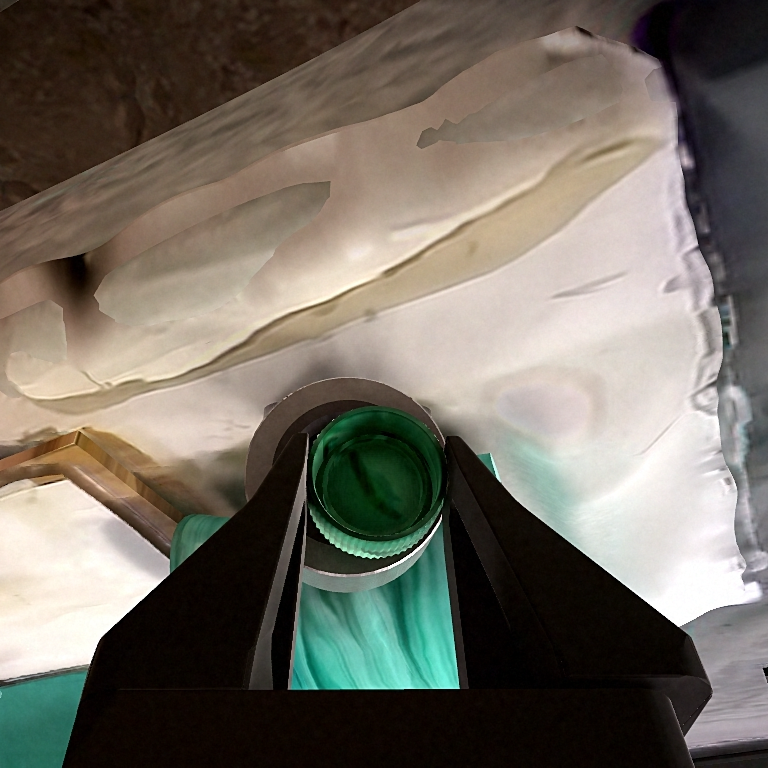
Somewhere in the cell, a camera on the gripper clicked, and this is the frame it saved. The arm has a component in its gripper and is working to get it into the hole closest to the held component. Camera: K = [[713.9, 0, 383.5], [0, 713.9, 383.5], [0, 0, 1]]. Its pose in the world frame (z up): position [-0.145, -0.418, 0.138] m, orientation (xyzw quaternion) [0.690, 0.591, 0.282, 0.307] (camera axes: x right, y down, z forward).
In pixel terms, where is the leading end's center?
[373, 492]

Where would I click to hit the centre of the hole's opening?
[348, 470]

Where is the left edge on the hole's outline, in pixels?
[285, 463]

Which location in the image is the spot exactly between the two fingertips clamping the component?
[376, 454]

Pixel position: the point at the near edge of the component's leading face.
[366, 559]

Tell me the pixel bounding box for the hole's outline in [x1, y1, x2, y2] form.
[284, 411, 411, 533]

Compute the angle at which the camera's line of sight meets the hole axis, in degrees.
17.4

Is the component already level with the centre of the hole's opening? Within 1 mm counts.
No

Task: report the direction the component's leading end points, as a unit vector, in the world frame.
[0.94, -0.20, -0.28]

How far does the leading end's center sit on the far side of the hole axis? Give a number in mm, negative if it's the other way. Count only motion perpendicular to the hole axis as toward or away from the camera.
-8.9

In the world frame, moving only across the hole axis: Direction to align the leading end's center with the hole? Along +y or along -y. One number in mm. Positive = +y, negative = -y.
-5.1

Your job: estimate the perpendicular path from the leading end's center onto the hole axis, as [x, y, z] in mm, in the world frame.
[-3.8, -5.1, -9.2]

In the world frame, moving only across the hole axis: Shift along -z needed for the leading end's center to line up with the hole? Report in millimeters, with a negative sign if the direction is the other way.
9.2
